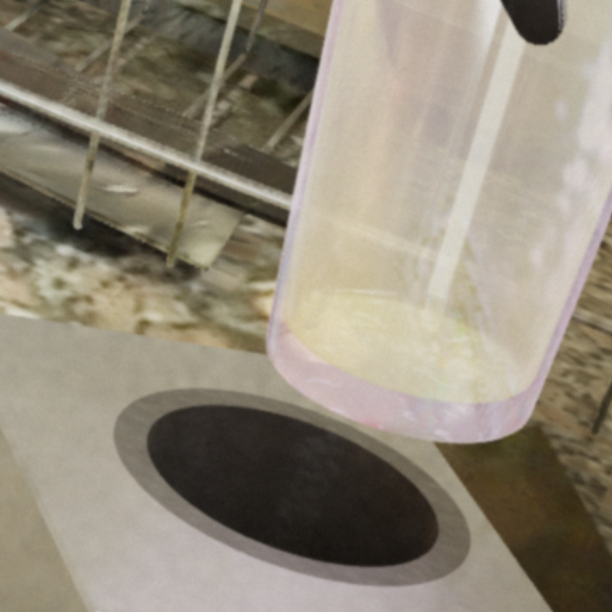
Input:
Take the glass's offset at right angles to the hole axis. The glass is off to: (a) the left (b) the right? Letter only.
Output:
b

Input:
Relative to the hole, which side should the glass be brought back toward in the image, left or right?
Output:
Left

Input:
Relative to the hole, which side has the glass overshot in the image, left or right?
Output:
Right

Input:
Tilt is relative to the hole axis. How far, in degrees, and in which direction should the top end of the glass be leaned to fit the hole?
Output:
4° to the right

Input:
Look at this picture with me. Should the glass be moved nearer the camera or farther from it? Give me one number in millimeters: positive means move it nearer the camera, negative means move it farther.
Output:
+7.4 mm

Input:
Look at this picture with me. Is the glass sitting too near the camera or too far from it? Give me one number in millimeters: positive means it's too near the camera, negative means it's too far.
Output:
-7.4 mm
